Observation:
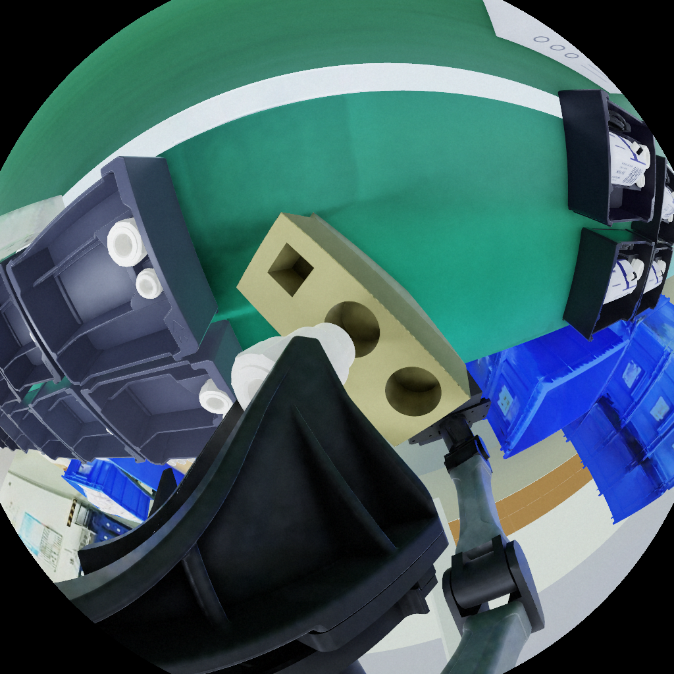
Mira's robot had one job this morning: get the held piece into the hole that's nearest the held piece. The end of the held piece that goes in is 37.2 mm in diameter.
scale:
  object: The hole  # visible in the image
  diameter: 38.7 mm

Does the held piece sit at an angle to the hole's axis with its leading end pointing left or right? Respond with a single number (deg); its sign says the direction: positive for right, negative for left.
5

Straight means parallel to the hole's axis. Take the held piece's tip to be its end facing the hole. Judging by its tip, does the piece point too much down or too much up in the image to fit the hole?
up

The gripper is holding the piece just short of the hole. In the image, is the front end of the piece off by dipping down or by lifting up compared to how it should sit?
up

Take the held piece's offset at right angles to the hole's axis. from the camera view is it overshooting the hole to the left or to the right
to the left

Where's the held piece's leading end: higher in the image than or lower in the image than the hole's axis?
lower

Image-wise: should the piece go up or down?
Up

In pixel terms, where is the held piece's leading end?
(330, 347)

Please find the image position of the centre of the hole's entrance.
(350, 330)

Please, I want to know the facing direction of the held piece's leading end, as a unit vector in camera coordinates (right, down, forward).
[0.45, -0.37, 0.81]

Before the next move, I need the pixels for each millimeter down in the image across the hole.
1.5

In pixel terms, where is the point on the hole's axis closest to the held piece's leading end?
(333, 345)
